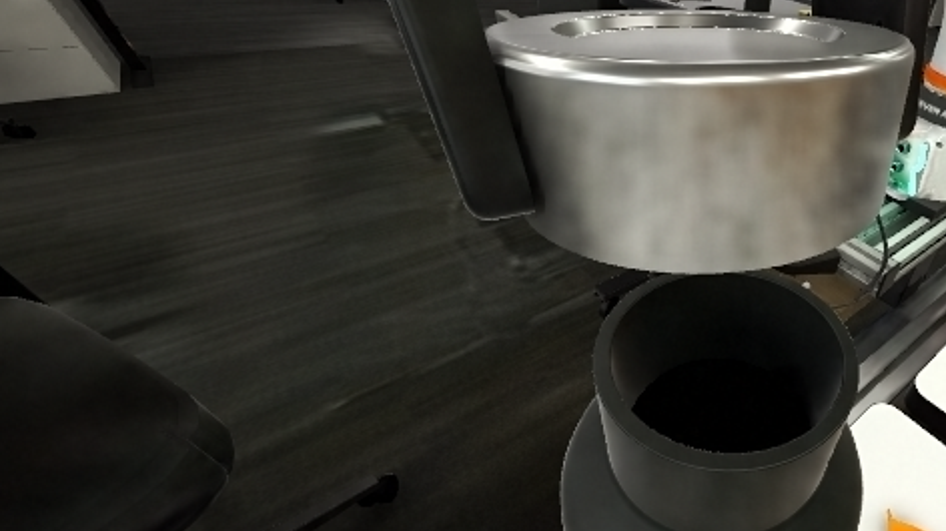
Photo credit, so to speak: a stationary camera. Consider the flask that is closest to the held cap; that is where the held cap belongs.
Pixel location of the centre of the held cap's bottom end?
x=707, y=179
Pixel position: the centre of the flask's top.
x=729, y=344
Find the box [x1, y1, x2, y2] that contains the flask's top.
[591, 263, 859, 472]
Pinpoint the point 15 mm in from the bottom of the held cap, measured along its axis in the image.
x=704, y=81
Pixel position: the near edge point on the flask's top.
x=725, y=474
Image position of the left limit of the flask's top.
x=594, y=336
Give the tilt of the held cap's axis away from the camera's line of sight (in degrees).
68
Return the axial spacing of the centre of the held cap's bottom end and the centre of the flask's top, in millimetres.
27
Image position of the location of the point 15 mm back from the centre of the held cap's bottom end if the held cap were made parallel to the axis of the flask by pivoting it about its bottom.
x=711, y=84
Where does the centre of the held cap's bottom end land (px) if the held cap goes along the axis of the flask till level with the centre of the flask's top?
x=702, y=300
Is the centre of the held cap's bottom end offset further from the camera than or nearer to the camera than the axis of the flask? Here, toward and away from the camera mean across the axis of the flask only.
further
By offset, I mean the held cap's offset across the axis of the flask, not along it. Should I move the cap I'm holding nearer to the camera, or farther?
I should move it nearer.
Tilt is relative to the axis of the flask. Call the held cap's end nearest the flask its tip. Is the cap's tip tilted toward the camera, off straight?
Yes.
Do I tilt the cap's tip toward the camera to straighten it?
No.
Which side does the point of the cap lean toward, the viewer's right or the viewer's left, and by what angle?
The viewer's right, 4°
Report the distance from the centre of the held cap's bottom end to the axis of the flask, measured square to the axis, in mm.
13
